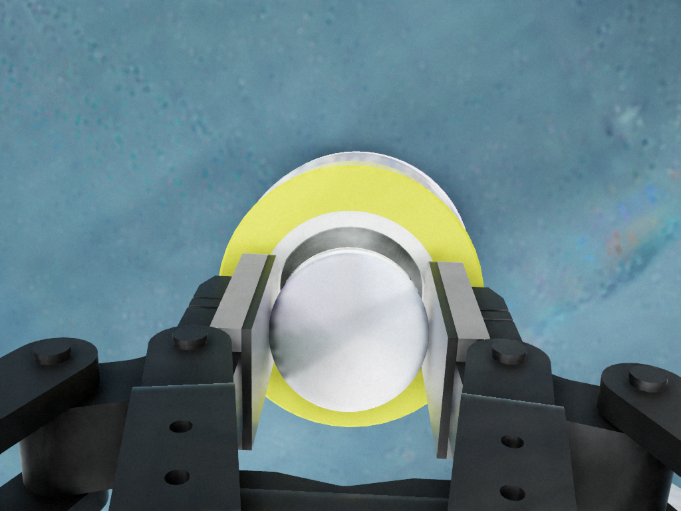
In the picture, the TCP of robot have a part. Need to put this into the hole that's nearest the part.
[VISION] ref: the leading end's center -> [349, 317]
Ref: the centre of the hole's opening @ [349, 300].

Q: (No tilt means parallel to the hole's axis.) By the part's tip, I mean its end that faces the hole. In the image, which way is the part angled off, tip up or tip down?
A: Tip down
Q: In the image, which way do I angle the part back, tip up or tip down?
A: Tip up
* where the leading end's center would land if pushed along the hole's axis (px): [349, 315]
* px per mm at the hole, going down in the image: 4.7
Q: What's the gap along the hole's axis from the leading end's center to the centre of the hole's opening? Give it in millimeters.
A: Hard to tell when looking along the axis: probably 0 to 15 mm. A side view would settle it.
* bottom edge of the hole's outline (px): [349, 373]
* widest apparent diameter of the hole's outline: 152 px
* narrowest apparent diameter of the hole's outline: 144 px
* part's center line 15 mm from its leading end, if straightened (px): [348, 335]
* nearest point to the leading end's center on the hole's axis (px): [349, 302]
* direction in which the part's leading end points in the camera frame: [0.02, -0.08, 1.00]
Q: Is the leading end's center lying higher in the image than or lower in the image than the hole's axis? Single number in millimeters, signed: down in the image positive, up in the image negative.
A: 3.2
